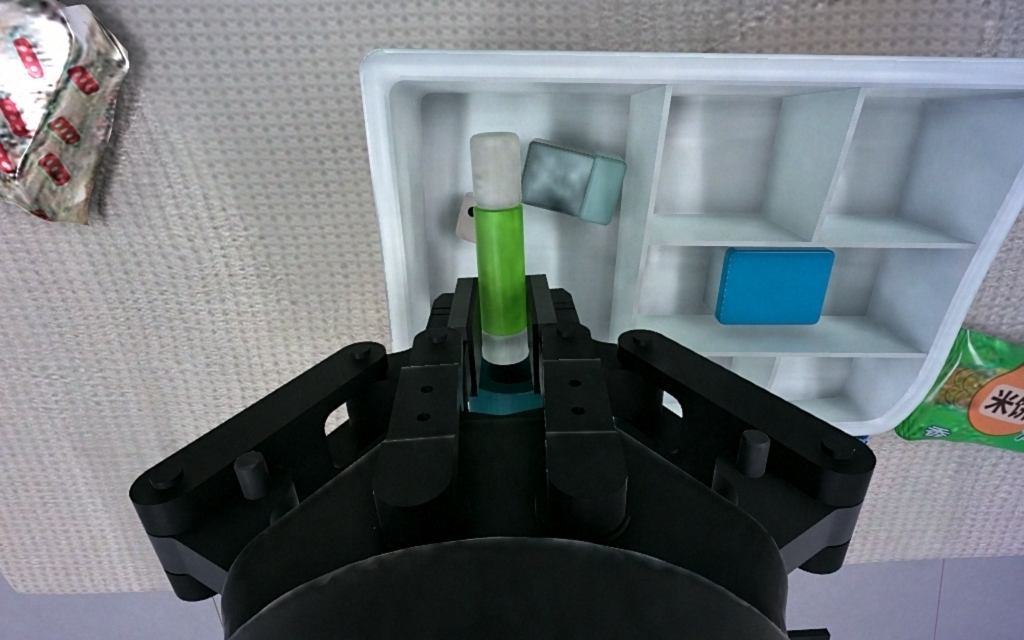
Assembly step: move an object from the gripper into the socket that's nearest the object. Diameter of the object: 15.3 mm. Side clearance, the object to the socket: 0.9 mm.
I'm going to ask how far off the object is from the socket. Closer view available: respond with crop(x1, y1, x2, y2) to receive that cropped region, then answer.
crop(420, 200, 680, 460)
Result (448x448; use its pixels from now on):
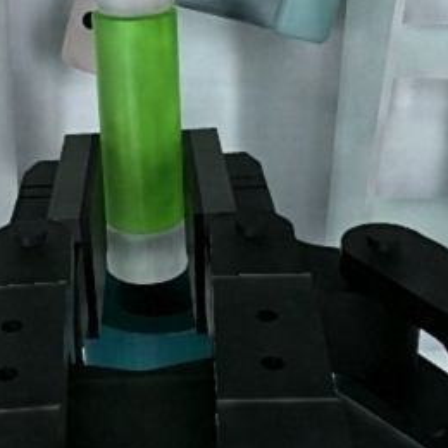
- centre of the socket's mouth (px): (158, 294)
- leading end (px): (147, 266)
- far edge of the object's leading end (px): (147, 248)
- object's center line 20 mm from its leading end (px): (142, 170)
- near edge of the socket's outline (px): (159, 316)
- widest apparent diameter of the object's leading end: 80 px
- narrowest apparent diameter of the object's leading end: 37 px
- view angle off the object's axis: 63 degrees
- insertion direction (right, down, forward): [0.04, 0.92, 0.40]
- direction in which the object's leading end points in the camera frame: [0.04, 0.91, 0.41]
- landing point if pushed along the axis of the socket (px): (148, 285)
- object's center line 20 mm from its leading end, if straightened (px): (143, 169)

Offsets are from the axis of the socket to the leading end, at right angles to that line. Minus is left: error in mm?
-2 mm

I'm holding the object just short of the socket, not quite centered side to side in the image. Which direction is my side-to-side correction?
Rightward.

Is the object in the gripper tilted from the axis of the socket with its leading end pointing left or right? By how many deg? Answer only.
0 degrees

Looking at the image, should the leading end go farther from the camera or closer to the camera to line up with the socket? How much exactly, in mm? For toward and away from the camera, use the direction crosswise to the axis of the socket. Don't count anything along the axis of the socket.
4 mm closer

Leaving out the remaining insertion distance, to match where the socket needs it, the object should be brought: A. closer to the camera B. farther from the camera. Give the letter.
A

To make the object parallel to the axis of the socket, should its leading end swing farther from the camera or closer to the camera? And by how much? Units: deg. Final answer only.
0 degrees
